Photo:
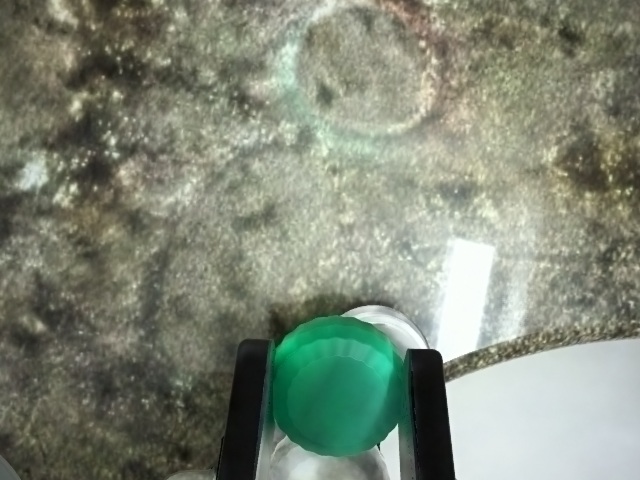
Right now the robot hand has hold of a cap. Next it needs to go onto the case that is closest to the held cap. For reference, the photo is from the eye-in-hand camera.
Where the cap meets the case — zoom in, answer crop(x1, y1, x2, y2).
crop(200, 140, 540, 480)
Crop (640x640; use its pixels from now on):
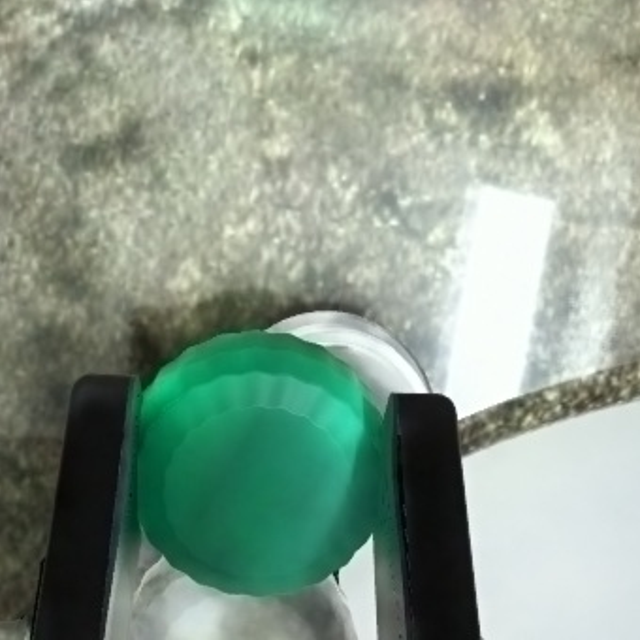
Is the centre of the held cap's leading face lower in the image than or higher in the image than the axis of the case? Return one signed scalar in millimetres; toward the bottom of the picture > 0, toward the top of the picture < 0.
0
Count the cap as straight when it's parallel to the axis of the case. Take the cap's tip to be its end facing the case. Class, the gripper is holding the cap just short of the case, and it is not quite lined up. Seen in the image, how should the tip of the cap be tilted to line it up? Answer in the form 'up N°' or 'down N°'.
down 13.7°
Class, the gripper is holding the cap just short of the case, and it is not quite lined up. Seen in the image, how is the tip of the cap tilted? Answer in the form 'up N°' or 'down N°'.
up 13.7°
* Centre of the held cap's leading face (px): [256, 450]
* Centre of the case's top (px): [332, 433]
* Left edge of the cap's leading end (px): [127, 449]
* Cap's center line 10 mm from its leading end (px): [258, 492]
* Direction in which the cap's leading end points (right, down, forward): [0.01, -0.24, 0.97]
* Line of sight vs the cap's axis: 28.1 degrees
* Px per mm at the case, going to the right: 7.7
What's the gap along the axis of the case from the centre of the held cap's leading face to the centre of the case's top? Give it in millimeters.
Hard to tell from nearly end-on: probably 1 to 16 mm. A look from the side would help.
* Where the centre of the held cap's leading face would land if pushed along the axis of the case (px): [255, 435]
